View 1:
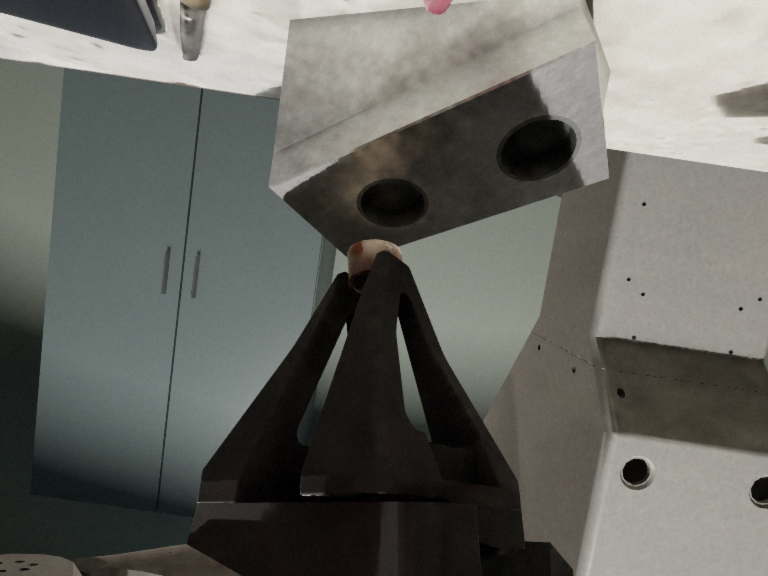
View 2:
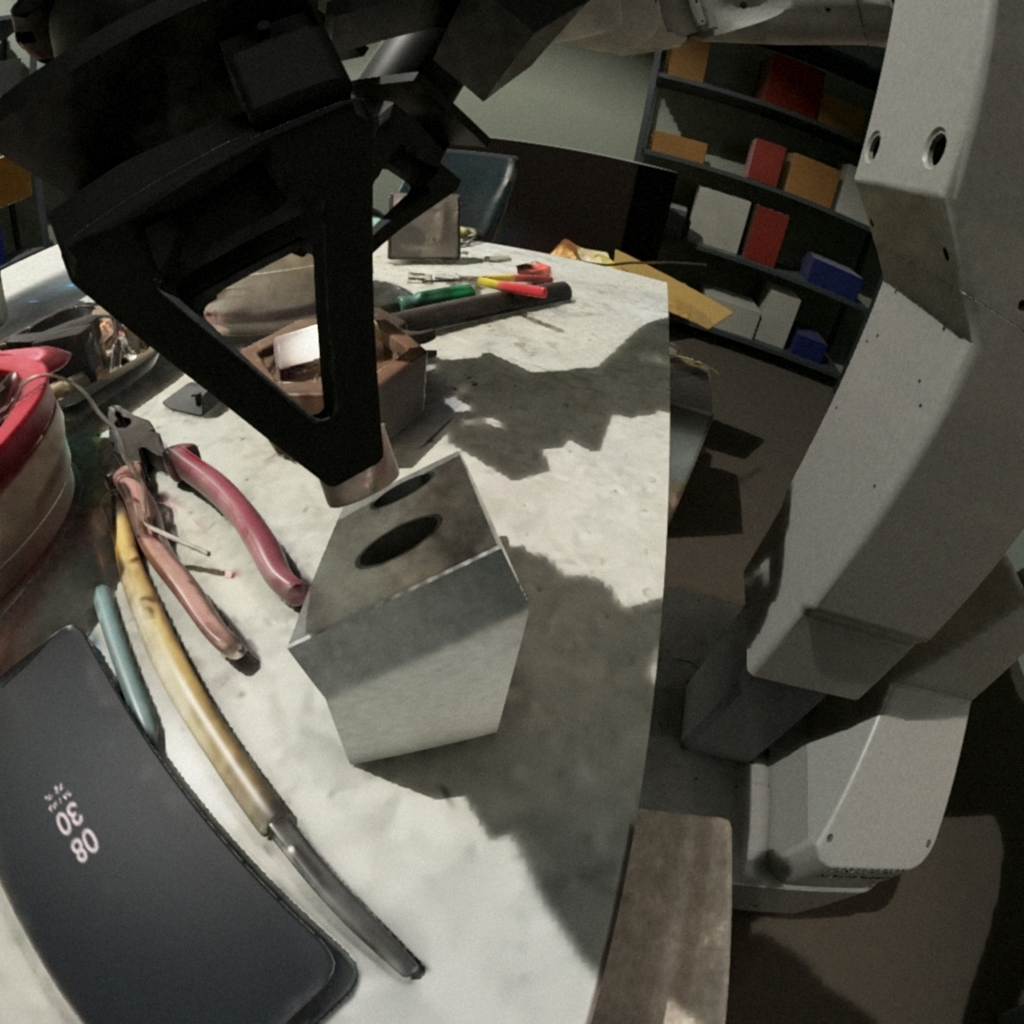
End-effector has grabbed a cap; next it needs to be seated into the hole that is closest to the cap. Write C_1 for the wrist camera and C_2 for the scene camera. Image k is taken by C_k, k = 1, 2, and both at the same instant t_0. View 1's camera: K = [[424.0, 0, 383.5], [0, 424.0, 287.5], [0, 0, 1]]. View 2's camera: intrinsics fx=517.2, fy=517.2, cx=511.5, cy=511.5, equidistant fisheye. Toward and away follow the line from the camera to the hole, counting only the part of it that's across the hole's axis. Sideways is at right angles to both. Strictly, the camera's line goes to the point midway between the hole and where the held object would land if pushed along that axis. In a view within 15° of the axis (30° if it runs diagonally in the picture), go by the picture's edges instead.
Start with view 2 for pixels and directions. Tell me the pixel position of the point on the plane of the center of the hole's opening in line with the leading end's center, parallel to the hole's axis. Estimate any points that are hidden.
[398, 550]

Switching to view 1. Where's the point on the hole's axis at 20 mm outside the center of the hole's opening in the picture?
[394, 248]

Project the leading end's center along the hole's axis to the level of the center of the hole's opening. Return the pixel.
[373, 212]

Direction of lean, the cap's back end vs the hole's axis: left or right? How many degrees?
1 degree right

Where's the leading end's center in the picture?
[374, 253]

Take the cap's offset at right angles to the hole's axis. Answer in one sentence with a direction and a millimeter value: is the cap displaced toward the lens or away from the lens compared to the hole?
It is displaced 4.2 mm away from the lens.

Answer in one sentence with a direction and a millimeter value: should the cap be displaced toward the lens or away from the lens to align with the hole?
It should be displaced 4.2 mm toward the lens.

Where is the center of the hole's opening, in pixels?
[392, 204]

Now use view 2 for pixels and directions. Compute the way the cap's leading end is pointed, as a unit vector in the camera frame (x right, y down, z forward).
[0.33, 0.87, 0.37]

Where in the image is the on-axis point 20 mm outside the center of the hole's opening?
[363, 478]

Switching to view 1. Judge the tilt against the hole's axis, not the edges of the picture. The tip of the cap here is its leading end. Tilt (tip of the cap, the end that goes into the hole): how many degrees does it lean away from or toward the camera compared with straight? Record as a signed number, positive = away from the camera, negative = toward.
-4°

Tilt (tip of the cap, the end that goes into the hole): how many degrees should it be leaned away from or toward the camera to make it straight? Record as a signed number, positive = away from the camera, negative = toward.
4°

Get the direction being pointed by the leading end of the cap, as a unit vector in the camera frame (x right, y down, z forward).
[-0.04, -0.90, 0.43]

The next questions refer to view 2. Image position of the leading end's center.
[364, 489]

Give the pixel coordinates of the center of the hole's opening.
[397, 540]
